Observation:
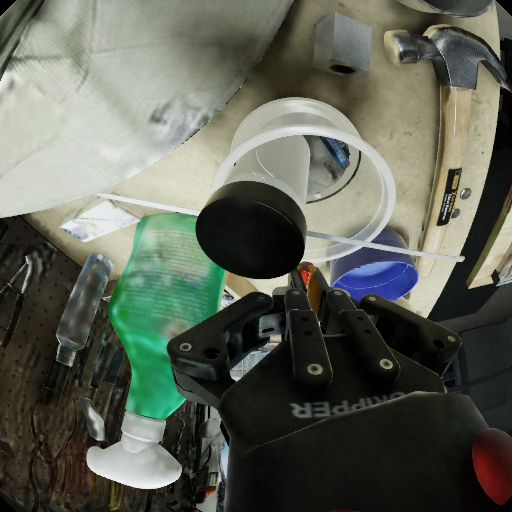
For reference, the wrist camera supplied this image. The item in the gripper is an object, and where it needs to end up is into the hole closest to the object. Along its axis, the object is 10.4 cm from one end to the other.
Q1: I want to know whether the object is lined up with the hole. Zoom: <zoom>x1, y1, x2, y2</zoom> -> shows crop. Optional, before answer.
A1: <zoom>180, 20, 470, 310</zoom>
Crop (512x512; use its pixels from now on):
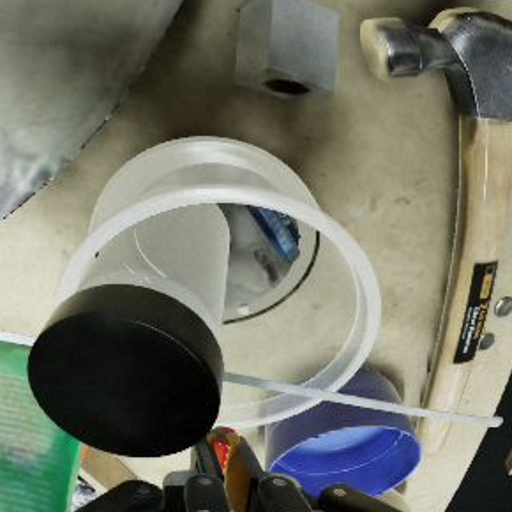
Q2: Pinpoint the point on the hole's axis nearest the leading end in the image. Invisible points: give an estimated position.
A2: [230, 438]
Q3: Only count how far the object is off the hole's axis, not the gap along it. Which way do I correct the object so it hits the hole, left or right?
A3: right
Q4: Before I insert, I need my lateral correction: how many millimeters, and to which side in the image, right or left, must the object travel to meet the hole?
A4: 2 mm, right
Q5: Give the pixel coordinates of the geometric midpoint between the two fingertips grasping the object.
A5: [215, 457]
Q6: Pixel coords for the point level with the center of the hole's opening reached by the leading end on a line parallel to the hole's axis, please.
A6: [278, 88]
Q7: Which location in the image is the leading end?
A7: [224, 433]
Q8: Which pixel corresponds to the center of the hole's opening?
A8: [286, 87]
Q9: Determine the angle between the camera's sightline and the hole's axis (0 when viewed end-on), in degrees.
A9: 70 degrees
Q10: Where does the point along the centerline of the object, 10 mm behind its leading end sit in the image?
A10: [220, 454]
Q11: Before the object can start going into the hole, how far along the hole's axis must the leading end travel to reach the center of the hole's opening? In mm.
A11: 121 mm
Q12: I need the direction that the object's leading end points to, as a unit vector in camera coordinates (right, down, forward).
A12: [0.04, -0.82, -0.57]
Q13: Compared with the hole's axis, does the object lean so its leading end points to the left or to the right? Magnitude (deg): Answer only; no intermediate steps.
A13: left, 1 degree
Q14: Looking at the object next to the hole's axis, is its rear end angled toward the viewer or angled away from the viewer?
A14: away
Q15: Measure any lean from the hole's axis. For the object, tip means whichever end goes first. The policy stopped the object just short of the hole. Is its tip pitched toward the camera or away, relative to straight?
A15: Its tip is pitched toward the camera.
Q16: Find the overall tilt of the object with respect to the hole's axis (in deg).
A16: 8 degrees
